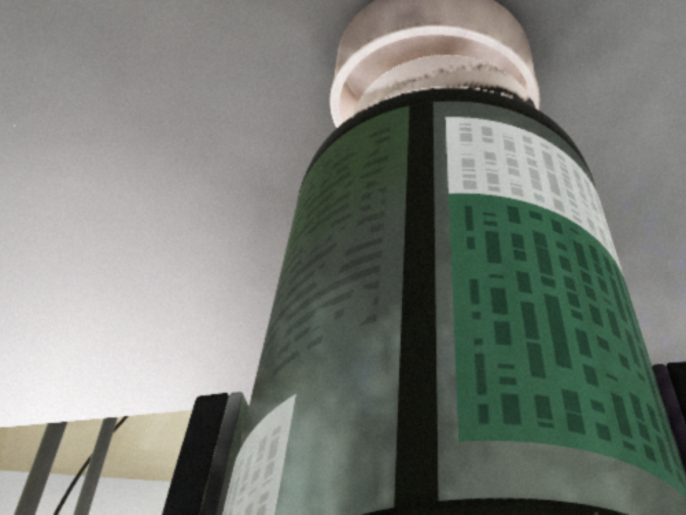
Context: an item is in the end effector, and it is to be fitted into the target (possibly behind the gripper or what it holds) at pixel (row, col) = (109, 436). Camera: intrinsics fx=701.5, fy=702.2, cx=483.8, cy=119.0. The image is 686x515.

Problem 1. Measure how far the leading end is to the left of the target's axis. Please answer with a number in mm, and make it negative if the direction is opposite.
-2.3

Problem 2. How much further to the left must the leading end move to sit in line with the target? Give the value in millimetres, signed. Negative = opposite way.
2.3

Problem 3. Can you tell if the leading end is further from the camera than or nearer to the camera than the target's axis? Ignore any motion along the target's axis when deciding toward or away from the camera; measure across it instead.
Further

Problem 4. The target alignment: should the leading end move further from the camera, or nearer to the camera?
Nearer

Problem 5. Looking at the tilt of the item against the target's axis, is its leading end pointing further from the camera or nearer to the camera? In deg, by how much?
12° further
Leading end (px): (445, 138)
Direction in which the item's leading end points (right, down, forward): [-0.07, -0.55, 0.83]
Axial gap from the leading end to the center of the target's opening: 8.4 mm
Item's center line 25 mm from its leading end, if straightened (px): (448, 219)
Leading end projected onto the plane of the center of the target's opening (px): (445, 115)
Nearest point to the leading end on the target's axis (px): (436, 133)
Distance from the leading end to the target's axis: 3.1 mm
